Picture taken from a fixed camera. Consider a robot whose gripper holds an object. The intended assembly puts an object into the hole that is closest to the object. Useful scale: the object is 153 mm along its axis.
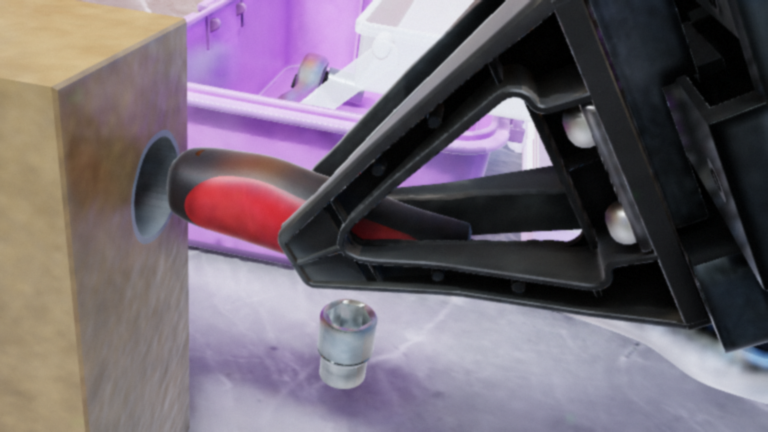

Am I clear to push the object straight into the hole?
No. Swing the object's rear end 5.7° toward the top of the picture and 2.7° nearer to the camera, pivoting on its leading end. Shift the object 3.2 mm toward the bottom of the picture. Then slide it straight in.
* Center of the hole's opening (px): (157, 187)
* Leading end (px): (172, 175)
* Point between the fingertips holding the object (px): (312, 231)
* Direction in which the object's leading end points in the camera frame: [-0.96, -0.28, 0.04]
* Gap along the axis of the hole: 2.6 mm
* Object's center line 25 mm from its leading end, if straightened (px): (279, 195)
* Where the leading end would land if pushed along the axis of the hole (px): (162, 173)
